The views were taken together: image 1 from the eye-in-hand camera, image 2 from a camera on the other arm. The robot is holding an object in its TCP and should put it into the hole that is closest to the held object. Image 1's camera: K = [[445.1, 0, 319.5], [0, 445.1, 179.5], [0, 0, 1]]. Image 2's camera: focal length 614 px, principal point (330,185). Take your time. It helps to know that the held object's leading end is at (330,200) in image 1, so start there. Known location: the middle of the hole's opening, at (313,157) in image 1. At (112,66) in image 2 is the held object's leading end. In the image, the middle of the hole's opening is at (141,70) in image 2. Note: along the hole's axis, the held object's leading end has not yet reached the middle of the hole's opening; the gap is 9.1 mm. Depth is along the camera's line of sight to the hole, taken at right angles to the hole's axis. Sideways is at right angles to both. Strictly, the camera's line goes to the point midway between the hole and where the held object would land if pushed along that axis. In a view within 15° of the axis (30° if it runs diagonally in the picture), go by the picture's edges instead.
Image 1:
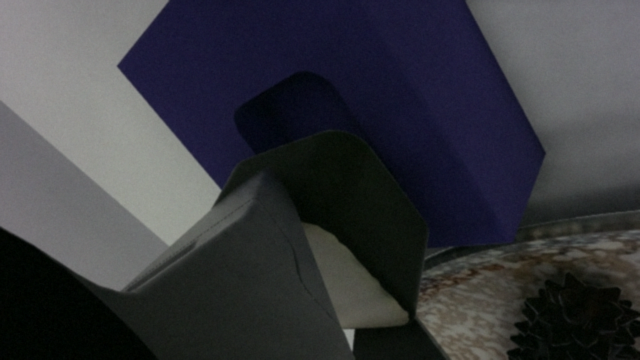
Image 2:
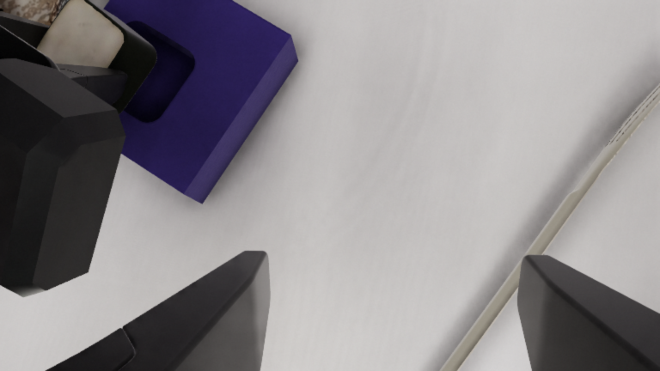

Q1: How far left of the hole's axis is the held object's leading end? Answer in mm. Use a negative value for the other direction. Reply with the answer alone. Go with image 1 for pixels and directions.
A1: -10.5
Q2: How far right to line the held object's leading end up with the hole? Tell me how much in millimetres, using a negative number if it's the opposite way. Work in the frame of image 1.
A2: -10.5
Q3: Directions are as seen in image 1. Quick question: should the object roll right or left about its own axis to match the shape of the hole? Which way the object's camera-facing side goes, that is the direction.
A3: left
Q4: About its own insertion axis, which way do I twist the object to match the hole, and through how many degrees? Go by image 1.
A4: Counterclockwise, through 6 degrees.
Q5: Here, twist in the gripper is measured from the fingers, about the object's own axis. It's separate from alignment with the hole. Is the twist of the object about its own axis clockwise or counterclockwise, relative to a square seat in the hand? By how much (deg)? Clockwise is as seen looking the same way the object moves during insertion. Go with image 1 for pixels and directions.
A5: clockwise, 6°
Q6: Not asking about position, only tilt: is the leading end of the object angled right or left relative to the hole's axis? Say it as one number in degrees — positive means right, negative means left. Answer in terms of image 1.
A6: -14
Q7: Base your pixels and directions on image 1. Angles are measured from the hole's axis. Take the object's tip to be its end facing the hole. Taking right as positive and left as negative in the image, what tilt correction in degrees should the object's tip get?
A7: 14°
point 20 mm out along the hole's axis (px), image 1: (269,207)
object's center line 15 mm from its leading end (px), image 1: (313,250)
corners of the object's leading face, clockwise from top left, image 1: (223,164), (352,117), (441,237), (316,256)
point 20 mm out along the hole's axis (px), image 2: (125,55)
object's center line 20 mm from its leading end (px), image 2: (82,52)
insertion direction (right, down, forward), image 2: [0.05, 0.17, 0.98]
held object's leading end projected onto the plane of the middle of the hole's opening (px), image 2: (119,73)
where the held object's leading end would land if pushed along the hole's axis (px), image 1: (348,177)
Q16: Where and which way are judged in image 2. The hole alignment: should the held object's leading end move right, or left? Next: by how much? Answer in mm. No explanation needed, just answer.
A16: right, 10.8 mm
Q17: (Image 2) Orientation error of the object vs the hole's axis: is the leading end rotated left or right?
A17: right
